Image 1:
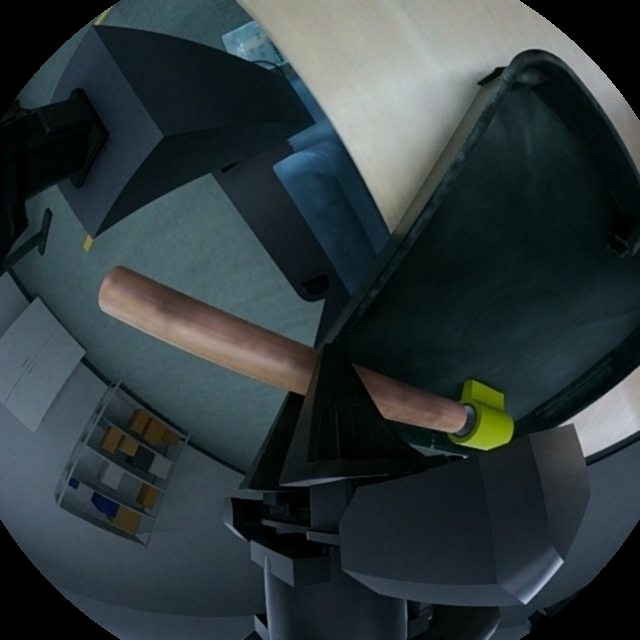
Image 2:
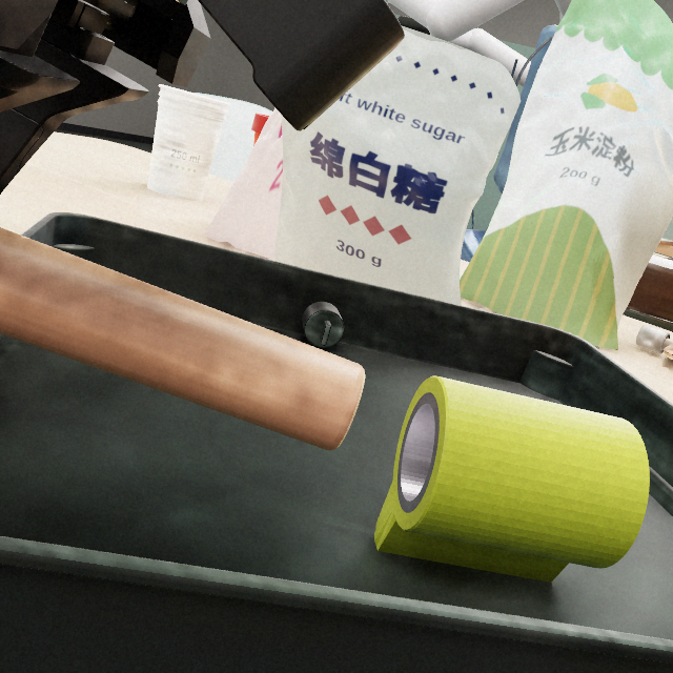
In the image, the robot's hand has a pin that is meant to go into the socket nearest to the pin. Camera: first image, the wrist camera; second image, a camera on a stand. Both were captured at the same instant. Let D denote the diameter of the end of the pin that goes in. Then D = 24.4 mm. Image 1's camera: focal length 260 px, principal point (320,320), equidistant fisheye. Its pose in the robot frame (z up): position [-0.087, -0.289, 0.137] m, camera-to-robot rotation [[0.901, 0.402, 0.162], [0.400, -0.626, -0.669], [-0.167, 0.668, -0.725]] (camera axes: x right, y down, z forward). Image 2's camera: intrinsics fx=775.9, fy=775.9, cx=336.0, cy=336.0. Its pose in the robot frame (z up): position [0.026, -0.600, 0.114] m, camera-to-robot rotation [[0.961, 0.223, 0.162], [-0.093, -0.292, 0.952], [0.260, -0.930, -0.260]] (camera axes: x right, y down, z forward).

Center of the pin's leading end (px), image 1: (455,417)
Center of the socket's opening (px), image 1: (463,420)
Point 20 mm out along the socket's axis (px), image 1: (447,415)
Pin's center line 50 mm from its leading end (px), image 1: (413,406)
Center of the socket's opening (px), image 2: (417,451)
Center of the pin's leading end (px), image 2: (350,409)
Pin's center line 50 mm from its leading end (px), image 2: (170,343)
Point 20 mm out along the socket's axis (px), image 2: (343,436)
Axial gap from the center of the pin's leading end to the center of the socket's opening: 18.7 mm
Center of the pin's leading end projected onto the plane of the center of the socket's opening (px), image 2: (417,424)
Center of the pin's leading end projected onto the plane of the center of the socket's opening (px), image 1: (469,422)
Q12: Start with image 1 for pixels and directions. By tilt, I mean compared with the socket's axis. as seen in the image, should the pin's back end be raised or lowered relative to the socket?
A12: it should be raised.
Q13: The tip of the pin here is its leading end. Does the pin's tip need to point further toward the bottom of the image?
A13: Yes
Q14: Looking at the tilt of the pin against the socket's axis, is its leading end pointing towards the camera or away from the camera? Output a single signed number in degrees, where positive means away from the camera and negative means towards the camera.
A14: +8
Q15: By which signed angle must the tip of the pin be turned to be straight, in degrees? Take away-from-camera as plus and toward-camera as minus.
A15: -8°
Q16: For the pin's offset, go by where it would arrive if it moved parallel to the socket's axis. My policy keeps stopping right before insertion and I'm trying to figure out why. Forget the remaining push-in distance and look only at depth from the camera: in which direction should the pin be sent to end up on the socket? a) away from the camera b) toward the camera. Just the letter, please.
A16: a
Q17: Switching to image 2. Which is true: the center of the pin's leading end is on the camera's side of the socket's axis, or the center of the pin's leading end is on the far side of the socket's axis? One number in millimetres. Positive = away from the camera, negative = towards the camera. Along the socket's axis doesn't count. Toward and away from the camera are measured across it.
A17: +4.4
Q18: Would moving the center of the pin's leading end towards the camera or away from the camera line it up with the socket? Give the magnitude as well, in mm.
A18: Towards, 4.4 mm
